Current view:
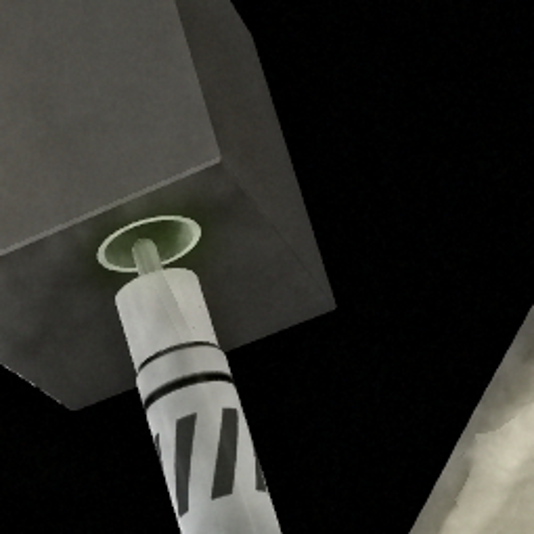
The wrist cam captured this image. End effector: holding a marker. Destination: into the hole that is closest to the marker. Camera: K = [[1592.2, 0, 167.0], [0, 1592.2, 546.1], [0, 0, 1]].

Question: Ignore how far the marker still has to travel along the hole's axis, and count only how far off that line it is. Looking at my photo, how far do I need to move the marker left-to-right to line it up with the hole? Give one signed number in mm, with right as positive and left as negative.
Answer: +1 mm

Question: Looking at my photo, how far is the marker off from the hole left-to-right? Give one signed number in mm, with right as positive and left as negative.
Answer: -1 mm

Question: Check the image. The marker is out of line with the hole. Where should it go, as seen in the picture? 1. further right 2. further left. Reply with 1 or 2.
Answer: 1

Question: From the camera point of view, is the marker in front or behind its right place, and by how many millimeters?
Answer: In front, 6 mm

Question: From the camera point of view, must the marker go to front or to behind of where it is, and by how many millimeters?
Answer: To behind, 6 mm

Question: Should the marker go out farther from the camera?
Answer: Yes
